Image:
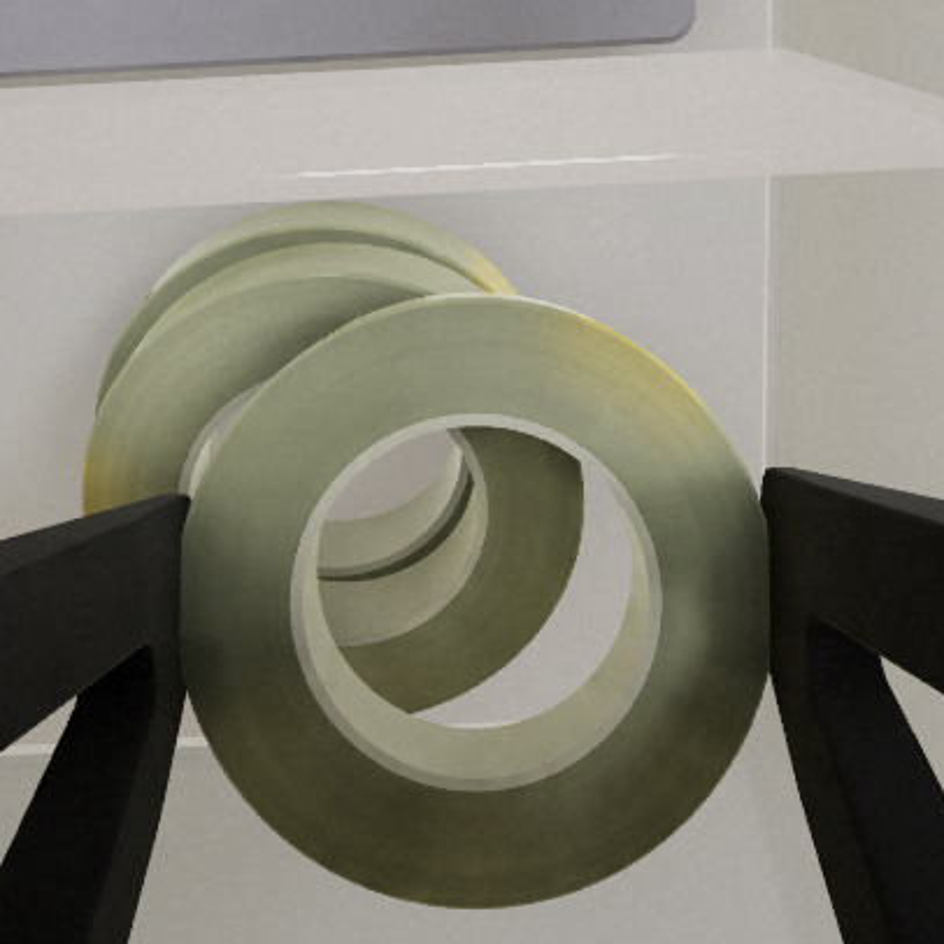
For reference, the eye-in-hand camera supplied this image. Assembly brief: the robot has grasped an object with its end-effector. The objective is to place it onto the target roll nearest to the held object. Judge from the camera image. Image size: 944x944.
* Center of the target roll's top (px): (333, 512)
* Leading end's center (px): (474, 567)
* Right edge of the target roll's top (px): (584, 531)
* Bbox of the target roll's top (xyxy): [80, 278, 586, 727]
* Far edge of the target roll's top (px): (318, 728)
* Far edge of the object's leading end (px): (449, 848)
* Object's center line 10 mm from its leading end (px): (476, 599)
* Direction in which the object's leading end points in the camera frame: [-0.01, 0.05, 1.00]
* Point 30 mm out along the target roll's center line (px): (293, 713)
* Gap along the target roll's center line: 10 mm
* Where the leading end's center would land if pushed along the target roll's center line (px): (472, 510)
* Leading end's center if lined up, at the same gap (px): (321, 569)
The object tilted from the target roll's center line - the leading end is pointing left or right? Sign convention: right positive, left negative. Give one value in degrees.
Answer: 2
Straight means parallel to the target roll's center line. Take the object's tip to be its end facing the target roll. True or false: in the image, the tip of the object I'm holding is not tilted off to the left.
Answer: True
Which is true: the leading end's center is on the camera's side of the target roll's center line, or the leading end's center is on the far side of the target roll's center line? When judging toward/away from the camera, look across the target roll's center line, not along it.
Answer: Camera's side
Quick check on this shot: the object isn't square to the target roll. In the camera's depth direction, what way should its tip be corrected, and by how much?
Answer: Toward the camera, 17°
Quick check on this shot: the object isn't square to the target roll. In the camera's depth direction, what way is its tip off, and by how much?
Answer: Away from the camera, 17°
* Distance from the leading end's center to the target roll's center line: 14 mm
